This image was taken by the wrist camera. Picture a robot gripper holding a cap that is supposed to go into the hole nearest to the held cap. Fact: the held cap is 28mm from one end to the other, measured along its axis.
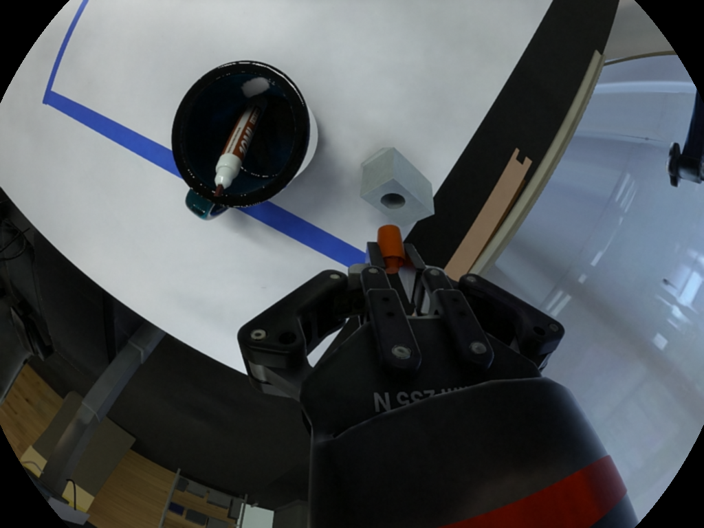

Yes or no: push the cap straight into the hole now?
No. Tilt the cap's back end 6° left, pivoting on its leading end. Shift the cap 2.2 mm right and 9.6 mm farther from the camera. Then guide it straight in.
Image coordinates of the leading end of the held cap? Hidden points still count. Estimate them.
(388, 231)
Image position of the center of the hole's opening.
(392, 201)
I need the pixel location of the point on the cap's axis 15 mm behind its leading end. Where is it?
(390, 251)
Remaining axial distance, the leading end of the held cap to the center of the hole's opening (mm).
33.2 mm
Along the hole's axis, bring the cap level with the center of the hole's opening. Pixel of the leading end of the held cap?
(390, 192)
